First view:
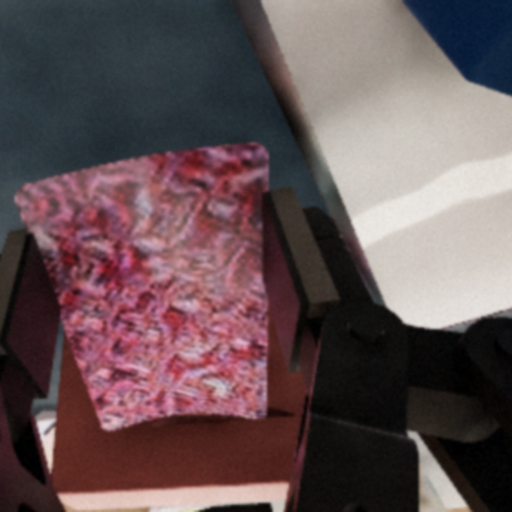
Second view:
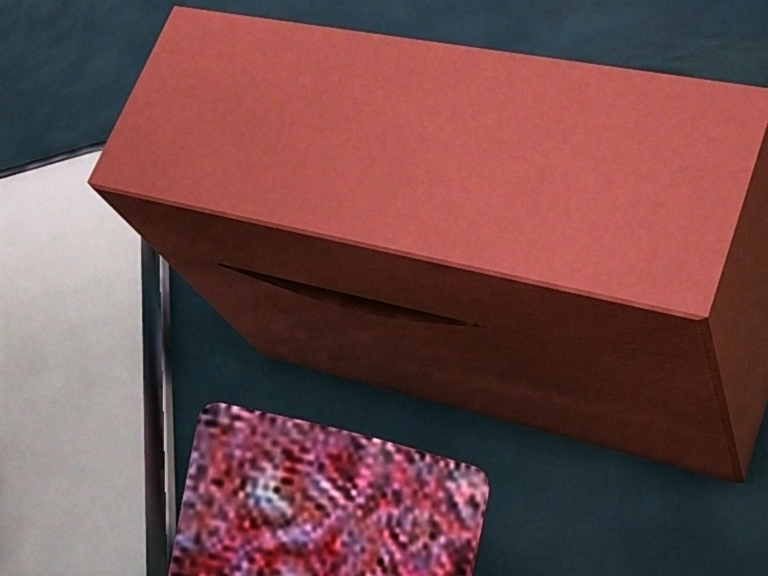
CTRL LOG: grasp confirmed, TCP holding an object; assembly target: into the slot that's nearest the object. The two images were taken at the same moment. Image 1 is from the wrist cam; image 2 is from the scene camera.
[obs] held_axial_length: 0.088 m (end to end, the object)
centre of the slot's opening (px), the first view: (220, 411)
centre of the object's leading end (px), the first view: (183, 419)
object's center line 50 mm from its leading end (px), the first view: (161, 302)
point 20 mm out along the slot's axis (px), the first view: (221, 392)
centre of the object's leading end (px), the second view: (347, 432)
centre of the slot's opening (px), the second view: (352, 302)
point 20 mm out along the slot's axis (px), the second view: (314, 398)
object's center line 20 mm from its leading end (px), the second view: (324, 547)
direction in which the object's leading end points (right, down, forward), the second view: [0.19, -0.98, 0.01]
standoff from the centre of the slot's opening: 27.2 mm
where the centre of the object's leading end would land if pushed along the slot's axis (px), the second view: (402, 292)
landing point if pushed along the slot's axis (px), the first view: (187, 441)

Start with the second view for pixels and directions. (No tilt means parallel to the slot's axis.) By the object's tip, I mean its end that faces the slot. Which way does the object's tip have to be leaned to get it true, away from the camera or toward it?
Away

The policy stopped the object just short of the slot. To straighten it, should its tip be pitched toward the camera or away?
Its tip should be pitched away from the camera.

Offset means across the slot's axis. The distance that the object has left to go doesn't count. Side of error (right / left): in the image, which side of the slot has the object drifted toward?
Right

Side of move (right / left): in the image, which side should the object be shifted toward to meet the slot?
Left

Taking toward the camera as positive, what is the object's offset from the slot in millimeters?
17.0 mm

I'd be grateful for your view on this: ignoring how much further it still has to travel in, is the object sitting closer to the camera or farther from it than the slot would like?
closer

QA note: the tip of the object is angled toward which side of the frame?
Left

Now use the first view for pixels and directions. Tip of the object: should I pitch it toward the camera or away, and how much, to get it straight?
Away, 20°

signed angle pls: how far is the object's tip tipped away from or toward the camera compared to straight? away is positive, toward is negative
-20°
